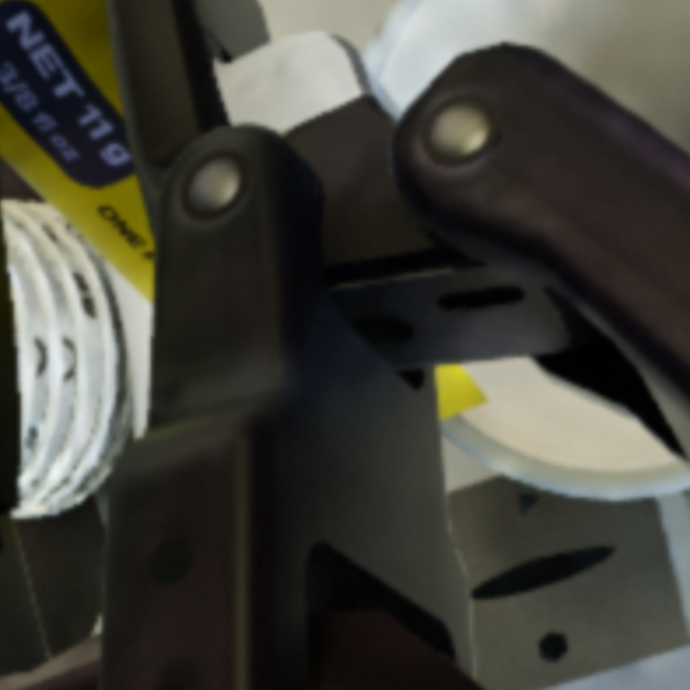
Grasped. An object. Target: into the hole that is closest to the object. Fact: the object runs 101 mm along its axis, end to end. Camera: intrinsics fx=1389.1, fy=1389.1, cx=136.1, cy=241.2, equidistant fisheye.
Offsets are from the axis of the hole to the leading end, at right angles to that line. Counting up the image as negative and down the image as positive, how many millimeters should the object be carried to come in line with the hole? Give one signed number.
-3.5 mm
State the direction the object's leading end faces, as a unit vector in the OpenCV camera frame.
[0.56, 0.58, 0.60]
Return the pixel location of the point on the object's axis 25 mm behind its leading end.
[316, 344]
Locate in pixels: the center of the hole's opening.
[539, 572]
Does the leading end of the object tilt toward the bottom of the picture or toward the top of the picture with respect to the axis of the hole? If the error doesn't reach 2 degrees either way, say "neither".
down
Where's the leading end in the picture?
[397, 435]
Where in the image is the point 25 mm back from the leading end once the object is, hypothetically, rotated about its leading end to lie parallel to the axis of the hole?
[318, 355]
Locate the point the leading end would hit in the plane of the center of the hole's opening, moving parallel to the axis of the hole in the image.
[547, 588]
